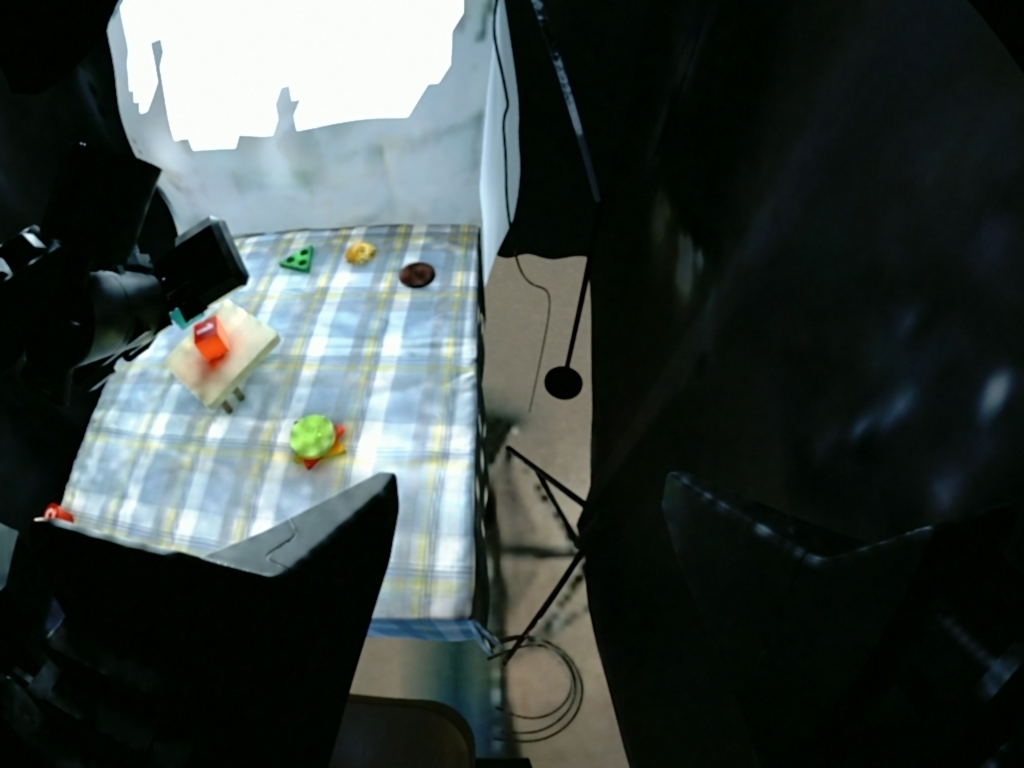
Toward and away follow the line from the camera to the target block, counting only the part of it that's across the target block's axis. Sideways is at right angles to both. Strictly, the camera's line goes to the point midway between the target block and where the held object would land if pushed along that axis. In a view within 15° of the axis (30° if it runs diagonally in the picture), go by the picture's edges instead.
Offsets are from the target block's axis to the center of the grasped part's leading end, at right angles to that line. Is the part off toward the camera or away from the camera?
toward the camera
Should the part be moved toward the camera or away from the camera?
away from the camera
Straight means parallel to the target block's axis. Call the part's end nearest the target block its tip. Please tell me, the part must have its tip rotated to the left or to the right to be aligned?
To the left.
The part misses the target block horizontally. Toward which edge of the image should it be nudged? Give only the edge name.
right
